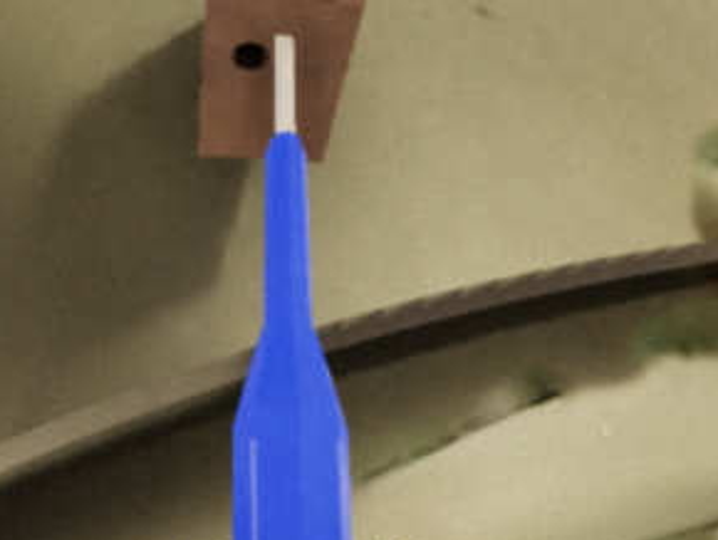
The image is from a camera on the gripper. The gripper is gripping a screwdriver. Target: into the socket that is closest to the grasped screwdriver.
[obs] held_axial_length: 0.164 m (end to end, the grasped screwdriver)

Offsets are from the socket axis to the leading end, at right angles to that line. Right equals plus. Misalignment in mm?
6.0 mm
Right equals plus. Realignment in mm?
-6.0 mm
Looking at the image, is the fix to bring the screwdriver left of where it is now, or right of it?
The fix is to bring it left.
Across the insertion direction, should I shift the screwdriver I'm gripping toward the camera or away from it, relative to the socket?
I should shift it away from the camera.
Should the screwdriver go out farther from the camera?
Yes
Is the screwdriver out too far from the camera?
No
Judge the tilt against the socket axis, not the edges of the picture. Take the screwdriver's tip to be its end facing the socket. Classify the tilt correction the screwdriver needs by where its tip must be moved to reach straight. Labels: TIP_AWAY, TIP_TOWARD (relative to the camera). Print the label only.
TIP_AWAY
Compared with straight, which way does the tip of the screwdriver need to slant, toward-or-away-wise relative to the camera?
Away from the camera
